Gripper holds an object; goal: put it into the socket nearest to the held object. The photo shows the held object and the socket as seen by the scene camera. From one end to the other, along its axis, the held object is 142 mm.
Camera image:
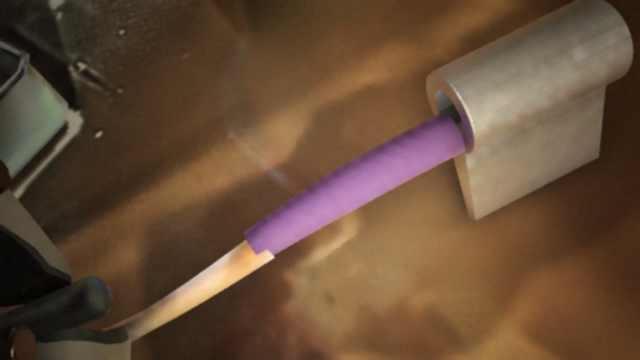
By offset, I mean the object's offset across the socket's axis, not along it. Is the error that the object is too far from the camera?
Yes

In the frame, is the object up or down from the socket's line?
It's down from the line in the frame.

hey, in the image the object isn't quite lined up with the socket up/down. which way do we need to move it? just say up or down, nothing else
up
